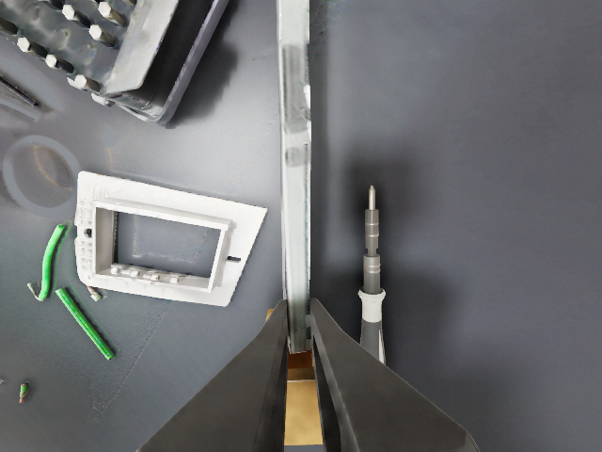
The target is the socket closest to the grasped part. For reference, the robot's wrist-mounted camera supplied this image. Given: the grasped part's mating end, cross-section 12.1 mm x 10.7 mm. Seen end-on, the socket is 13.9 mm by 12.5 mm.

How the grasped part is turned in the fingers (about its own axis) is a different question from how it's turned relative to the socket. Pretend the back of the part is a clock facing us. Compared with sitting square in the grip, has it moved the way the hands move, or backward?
It has moved backward, 10°.
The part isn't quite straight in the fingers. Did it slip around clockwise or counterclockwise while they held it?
It slipped around counterclockwise, 10 degrees.
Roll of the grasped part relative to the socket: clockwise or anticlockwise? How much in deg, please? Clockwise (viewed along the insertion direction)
12° anticlockwise
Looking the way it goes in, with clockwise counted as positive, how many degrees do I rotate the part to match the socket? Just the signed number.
+12
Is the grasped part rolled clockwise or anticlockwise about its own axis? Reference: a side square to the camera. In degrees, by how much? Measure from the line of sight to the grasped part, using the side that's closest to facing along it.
10° anticlockwise
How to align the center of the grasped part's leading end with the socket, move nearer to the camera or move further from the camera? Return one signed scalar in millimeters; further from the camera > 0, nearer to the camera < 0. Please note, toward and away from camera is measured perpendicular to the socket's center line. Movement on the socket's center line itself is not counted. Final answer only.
-4
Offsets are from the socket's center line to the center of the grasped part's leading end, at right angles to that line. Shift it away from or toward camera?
Toward
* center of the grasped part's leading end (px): [298, 345]
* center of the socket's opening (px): [298, 357]
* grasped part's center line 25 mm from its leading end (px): [297, 297]
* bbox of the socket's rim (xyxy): [284, 346, 313, 369]
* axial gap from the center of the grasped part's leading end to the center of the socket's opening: 3 mm
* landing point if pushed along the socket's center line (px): [298, 350]
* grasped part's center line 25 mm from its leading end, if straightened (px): [296, 297]
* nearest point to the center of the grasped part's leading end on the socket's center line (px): [298, 351]
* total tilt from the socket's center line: 1°
